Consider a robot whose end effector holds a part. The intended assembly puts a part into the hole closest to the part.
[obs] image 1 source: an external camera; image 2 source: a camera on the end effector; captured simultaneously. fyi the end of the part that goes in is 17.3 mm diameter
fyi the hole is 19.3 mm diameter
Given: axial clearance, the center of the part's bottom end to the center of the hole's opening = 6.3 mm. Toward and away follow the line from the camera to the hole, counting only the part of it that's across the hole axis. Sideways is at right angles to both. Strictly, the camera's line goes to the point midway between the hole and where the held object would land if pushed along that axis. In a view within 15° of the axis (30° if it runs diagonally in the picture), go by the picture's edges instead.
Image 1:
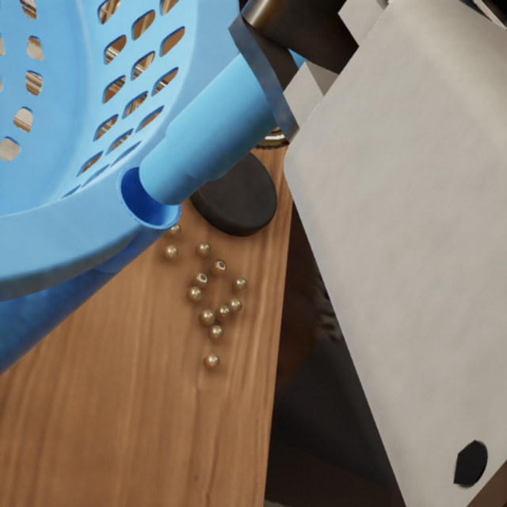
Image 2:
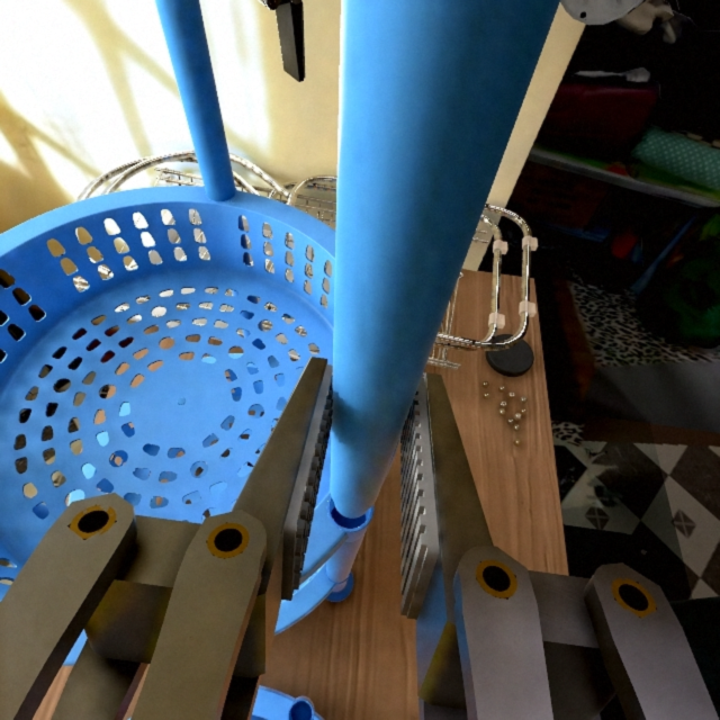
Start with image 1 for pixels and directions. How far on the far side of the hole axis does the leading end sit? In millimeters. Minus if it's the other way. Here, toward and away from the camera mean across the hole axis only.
1.9
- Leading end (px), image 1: [163, 181]
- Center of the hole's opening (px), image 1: [149, 196]
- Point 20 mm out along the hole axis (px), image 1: [185, 162]
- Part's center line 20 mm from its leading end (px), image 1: [199, 146]
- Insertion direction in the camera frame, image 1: [-0.57, 0.46, 0.68]
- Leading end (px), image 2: [352, 499]
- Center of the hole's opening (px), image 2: [350, 507]
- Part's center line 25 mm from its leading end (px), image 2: [355, 484]
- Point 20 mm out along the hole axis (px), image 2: [352, 496]
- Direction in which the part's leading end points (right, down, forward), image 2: [-0.06, 0.53, 0.85]
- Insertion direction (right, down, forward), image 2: [-0.07, 0.53, 0.85]
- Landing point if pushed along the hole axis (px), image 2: [351, 503]
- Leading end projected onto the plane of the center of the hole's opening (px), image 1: [151, 191]
